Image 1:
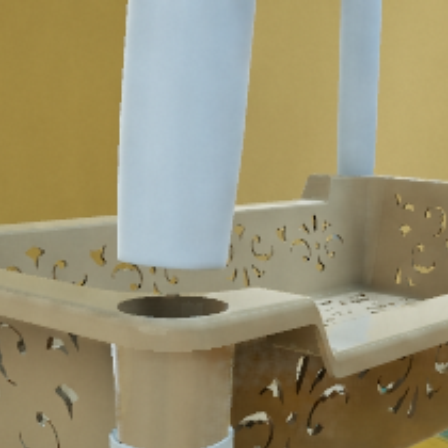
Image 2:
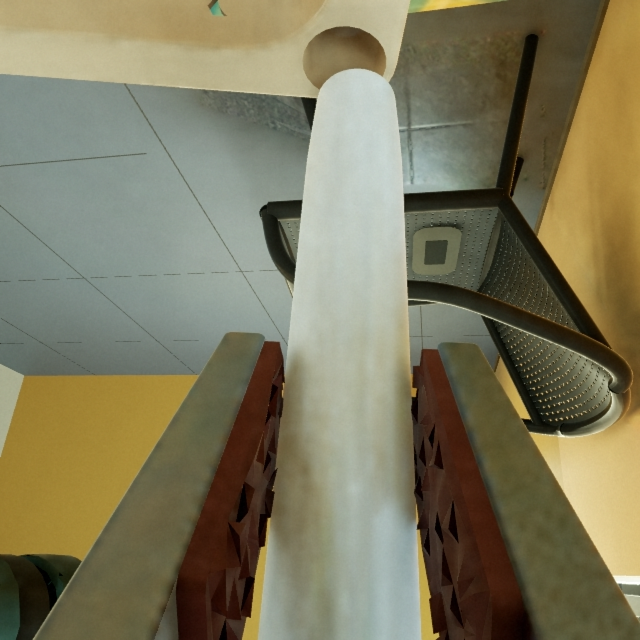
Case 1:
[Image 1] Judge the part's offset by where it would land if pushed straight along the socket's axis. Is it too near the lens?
Yes
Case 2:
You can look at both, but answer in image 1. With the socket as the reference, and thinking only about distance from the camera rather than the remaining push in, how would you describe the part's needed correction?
Further from the camera
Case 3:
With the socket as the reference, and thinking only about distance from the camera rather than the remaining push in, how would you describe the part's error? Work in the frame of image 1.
Closer to the camera than the target
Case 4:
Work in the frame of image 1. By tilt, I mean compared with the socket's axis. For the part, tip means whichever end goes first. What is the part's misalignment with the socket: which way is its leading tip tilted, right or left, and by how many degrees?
Left, 5.1 degrees
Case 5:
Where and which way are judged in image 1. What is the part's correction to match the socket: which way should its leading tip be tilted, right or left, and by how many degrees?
Right, 5.1 degrees
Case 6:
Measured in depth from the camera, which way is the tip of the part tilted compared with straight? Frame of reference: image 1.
Toward the camera
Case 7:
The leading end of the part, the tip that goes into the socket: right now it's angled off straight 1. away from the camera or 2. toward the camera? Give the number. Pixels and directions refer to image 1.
2
